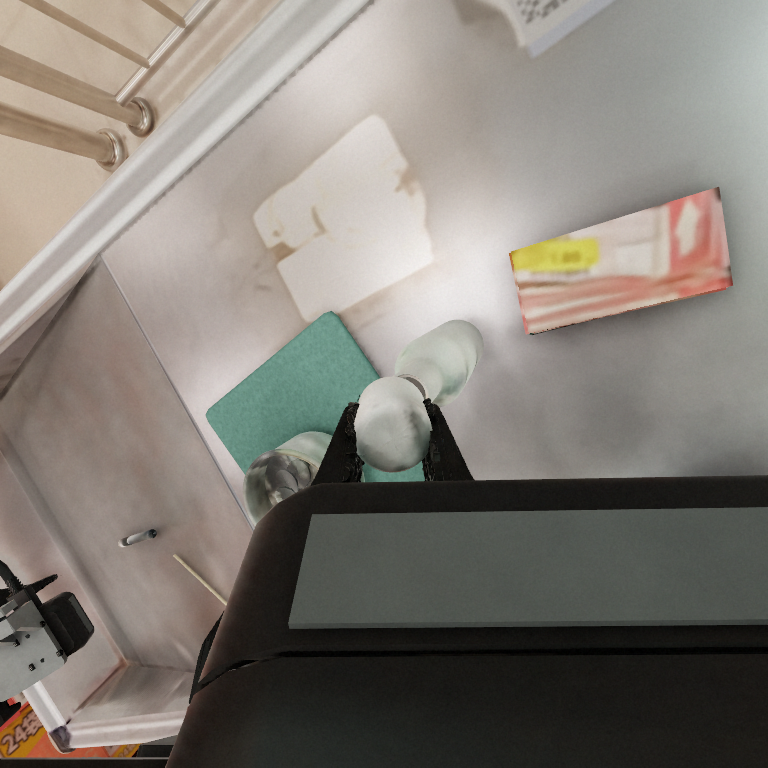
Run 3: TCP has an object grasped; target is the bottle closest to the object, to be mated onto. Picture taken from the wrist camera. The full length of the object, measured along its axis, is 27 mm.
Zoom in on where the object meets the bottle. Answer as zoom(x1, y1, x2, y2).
zoom(310, 300, 470, 460)
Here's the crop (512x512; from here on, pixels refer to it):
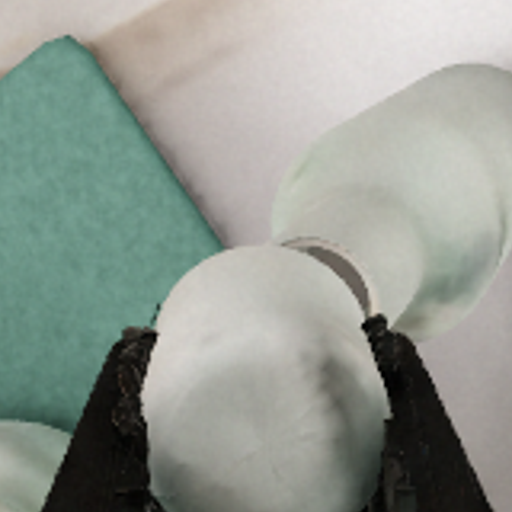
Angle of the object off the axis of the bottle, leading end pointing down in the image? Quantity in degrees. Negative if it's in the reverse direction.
0
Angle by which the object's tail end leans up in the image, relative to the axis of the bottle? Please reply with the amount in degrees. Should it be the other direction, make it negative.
0
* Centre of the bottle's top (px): [311, 304]
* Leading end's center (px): [261, 350]
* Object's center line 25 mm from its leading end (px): [263, 437]
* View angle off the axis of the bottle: 22°
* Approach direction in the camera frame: [0.32, -0.24, 0.92]
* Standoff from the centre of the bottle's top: 20.0 mm
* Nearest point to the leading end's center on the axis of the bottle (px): [261, 353]
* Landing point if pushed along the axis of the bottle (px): [310, 301]
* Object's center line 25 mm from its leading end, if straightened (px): [178, 431]
